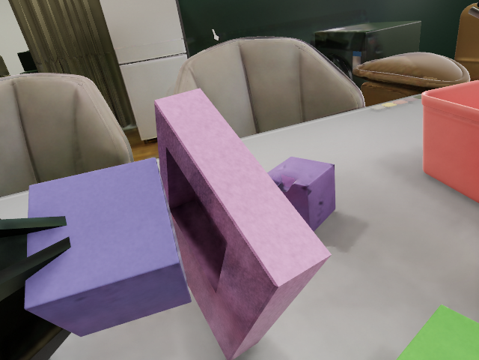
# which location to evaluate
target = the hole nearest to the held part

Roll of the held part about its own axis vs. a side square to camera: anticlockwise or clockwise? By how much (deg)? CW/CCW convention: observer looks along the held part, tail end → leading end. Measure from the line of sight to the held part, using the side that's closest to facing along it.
Anticlockwise, 27°
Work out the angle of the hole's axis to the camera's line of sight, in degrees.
76°
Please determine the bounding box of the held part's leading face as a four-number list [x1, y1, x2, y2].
[155, 154, 191, 302]
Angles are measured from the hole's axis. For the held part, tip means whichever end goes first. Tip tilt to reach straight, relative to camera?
12° away from the camera.
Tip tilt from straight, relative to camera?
12° toward the camera.
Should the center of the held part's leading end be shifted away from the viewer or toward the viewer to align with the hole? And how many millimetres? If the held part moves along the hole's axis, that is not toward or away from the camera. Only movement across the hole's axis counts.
Unclear from this view: probably between 1.0 mm away and 11.0 mm away. A closer look or another angle would help.
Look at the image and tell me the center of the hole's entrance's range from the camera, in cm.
18.7 cm
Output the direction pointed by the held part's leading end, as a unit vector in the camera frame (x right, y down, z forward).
[0.95, -0.23, 0.20]
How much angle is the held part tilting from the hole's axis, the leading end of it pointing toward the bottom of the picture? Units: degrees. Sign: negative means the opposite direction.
+9
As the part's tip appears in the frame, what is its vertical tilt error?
Tip tilted down
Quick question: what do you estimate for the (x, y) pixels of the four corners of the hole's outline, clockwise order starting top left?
(165, 144), (228, 243), (216, 293), (169, 209)
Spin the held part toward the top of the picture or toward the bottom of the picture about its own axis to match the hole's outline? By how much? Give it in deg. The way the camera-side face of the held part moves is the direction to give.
0°
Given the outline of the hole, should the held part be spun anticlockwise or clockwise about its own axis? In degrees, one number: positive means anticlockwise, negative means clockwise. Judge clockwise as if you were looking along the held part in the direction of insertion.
0
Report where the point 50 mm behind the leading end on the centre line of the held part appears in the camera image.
(75, 258)
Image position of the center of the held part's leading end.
(174, 232)
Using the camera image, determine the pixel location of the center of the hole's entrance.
(192, 223)
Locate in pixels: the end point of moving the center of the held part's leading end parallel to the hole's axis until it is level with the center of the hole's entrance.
(193, 223)
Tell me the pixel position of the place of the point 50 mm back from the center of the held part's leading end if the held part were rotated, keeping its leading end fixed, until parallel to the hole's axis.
(76, 276)
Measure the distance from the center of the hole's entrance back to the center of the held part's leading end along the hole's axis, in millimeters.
11.5 mm
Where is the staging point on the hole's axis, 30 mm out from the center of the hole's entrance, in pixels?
(140, 246)
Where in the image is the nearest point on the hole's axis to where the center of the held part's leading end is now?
(173, 231)
